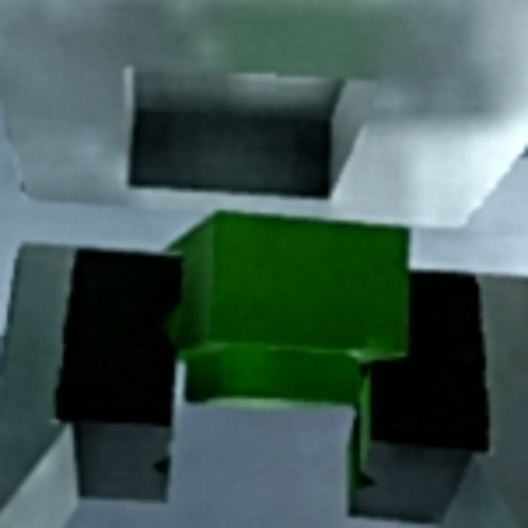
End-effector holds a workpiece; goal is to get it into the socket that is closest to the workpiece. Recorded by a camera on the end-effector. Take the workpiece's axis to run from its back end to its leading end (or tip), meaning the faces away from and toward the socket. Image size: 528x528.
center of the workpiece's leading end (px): (270, 241)
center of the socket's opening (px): (239, 141)
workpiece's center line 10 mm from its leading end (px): (265, 356)
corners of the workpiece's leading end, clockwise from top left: (153, 254), (216, 208), (414, 226), (312, 267)
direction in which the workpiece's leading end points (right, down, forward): [0.06, -0.96, 0.27]
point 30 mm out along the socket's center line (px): (224, 486)
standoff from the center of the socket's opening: 8.8 mm
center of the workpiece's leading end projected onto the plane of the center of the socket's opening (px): (273, 147)
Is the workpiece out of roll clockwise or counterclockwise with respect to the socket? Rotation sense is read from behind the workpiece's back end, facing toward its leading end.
clockwise
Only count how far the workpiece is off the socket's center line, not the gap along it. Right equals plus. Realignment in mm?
-3.1 mm
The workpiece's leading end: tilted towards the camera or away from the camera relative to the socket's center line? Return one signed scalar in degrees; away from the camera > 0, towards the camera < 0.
-6
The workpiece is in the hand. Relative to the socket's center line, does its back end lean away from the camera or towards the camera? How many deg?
6° away
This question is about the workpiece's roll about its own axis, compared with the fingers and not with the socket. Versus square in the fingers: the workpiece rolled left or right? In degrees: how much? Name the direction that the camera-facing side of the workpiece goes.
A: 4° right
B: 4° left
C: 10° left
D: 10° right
D
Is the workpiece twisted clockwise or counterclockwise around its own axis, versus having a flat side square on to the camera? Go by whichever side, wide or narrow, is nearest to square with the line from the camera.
clockwise
